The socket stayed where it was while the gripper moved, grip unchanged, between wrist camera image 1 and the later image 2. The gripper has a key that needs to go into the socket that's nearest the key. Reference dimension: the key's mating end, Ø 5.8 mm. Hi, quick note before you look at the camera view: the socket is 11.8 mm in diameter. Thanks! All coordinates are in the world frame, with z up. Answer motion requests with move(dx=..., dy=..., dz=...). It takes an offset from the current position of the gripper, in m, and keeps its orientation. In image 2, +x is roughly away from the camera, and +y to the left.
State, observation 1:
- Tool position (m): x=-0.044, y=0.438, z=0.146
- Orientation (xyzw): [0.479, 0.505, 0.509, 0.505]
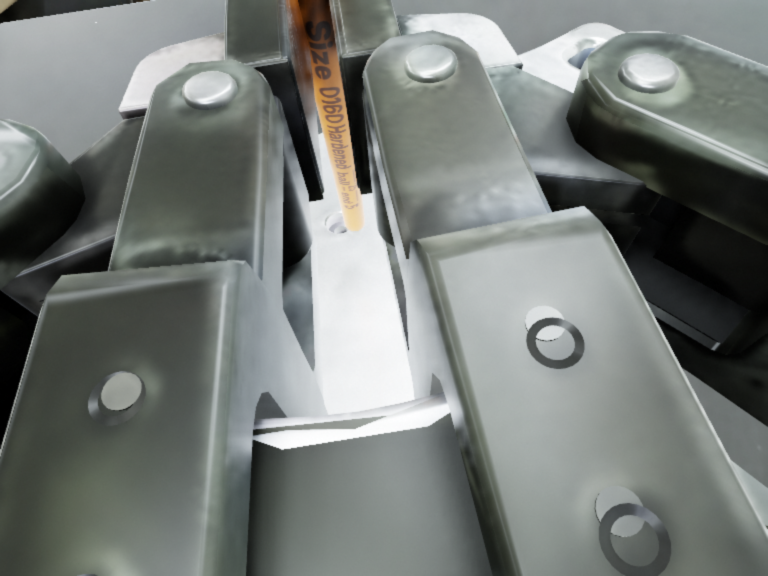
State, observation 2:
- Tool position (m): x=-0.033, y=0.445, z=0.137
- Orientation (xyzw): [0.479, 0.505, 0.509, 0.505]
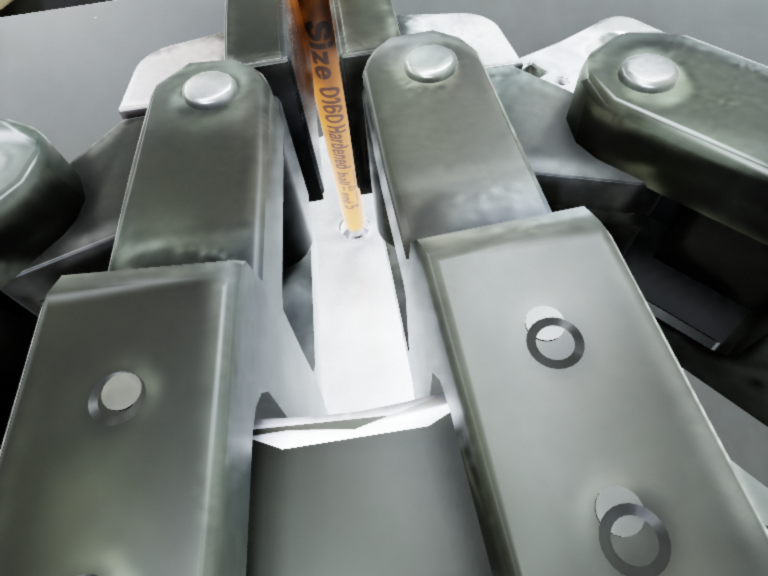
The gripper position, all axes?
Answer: x=-0.033, y=0.445, z=0.137
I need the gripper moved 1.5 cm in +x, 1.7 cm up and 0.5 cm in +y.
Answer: move(dx=0.015, dy=0.005, dz=0.017)
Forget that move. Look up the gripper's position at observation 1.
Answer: x=-0.044, y=0.438, z=0.146
